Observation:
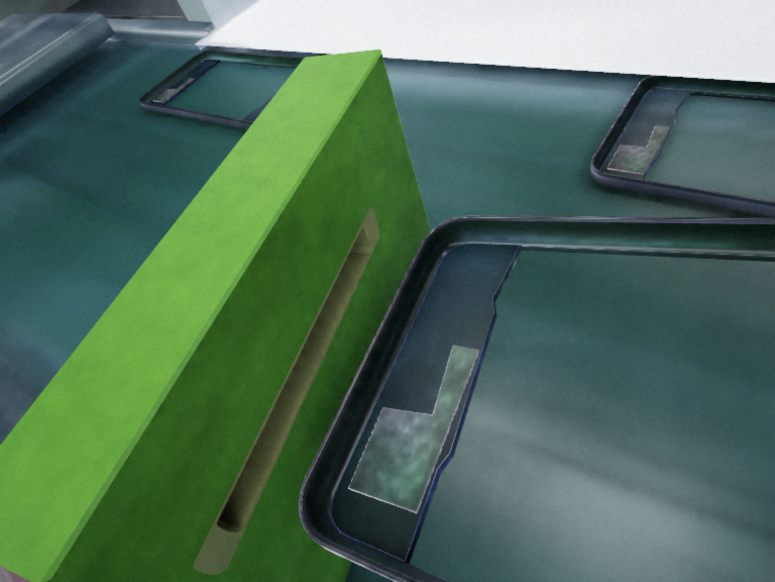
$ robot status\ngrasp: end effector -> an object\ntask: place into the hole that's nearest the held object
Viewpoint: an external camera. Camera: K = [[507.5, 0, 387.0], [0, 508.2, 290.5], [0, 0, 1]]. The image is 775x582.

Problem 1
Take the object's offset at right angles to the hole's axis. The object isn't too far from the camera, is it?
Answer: No, it isn't.
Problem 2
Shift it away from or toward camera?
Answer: Away
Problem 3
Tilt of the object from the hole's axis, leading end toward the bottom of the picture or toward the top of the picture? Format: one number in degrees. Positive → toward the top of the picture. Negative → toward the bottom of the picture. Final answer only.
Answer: 1.4
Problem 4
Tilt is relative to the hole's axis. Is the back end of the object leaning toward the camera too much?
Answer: Yes
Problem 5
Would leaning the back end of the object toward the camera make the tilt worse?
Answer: Yes
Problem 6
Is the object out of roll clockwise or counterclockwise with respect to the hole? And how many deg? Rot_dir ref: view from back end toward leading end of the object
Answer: Counterclockwise, 1.2°
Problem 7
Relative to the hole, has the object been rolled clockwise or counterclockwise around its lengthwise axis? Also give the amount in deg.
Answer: Counterclockwise, 1.2°
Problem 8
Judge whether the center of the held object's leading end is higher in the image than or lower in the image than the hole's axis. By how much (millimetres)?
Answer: Higher, 3.5 mm
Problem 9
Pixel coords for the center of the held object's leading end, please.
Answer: [376, 353]
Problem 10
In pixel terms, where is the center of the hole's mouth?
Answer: [310, 358]
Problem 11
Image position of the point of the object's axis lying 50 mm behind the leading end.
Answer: [628, 399]
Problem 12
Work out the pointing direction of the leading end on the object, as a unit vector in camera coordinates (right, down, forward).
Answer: [-0.84, -0.09, 0.54]
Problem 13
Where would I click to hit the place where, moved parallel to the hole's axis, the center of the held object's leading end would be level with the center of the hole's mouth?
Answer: [309, 342]
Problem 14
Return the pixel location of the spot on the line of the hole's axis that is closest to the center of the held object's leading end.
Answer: [377, 369]
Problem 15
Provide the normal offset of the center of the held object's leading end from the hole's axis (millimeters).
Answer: 3.9 mm
